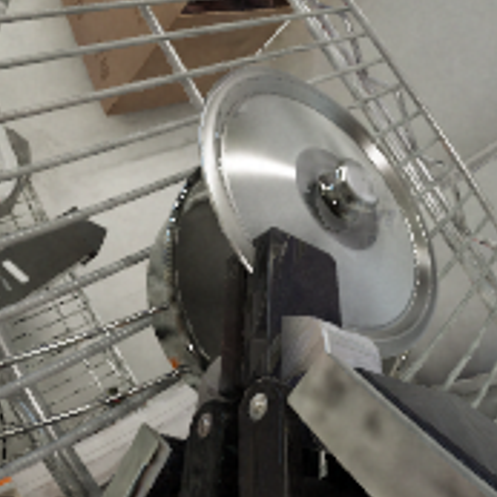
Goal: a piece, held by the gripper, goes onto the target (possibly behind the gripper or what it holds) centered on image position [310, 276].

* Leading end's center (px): (328, 204)
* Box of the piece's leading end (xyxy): [212, 89, 417, 337]
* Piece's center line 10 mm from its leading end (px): (352, 187)
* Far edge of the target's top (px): (390, 225)
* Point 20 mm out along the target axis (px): (353, 255)
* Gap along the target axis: 19.7 mm
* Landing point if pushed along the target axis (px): (288, 228)

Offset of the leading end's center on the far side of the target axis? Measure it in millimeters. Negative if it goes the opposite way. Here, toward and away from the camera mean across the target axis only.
1.7

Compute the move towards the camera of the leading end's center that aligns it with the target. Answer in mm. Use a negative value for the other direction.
1.7

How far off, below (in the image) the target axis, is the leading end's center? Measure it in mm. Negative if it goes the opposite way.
-17.0

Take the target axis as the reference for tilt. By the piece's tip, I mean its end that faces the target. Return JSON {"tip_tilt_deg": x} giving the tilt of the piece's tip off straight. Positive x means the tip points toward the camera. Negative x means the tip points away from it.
{"tip_tilt_deg": 10}

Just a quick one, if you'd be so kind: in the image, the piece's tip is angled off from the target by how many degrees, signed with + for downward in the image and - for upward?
+3°

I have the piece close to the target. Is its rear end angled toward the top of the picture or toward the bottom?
Top
